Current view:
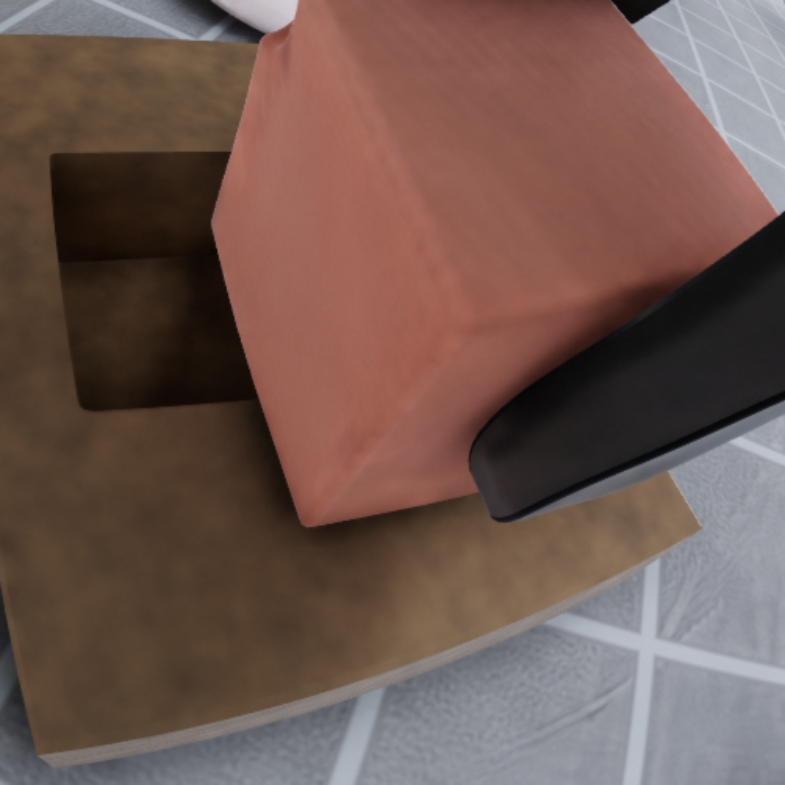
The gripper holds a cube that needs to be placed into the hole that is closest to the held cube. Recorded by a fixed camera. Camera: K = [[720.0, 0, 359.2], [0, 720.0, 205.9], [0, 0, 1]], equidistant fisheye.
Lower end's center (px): (403, 343)
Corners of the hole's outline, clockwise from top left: (47, 152), (314, 151), (424, 374), (81, 421)
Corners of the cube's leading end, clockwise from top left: (207, 222), (471, 207), (596, 455), (298, 541)
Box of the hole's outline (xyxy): [47, 151, 424, 421]
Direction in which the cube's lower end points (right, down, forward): [-0.31, 0.65, 0.70]
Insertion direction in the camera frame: [-0.31, 0.72, 0.62]
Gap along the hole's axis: 4.3 mm
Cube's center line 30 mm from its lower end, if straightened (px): (531, 122)
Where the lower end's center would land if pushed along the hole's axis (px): (390, 365)
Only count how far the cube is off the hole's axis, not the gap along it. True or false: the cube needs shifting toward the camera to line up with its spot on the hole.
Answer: False
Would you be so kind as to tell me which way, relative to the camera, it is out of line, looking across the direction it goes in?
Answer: Toward the camera
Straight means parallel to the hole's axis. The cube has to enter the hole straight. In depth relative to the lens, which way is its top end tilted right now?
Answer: Toward the lens
